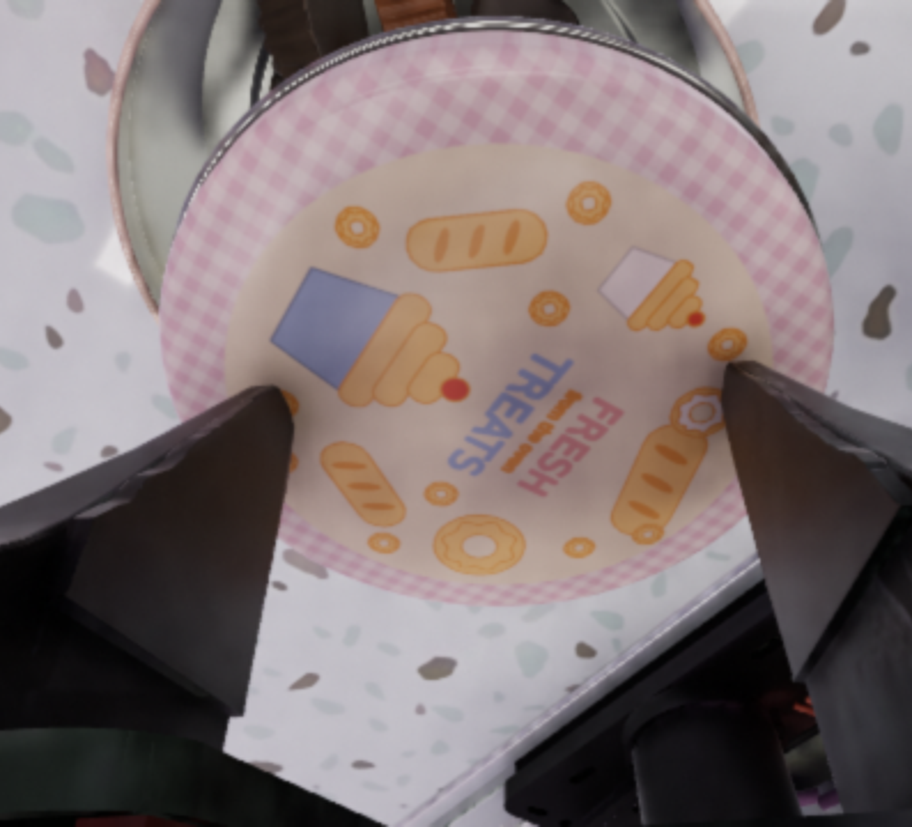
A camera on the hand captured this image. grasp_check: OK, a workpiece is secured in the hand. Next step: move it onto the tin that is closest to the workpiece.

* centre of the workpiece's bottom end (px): (502, 365)
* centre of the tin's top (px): (443, 241)
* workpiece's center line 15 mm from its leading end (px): (502, 408)
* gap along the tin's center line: 7.7 mm
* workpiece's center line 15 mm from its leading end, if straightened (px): (501, 403)
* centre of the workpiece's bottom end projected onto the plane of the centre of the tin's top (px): (502, 348)
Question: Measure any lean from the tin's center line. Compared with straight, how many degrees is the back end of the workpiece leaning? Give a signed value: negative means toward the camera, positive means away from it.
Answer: +4°
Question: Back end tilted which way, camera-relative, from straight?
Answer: Away from the camera.
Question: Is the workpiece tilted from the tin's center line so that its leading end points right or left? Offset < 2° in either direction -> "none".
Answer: none
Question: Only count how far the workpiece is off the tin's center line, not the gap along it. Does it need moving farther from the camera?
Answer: No.
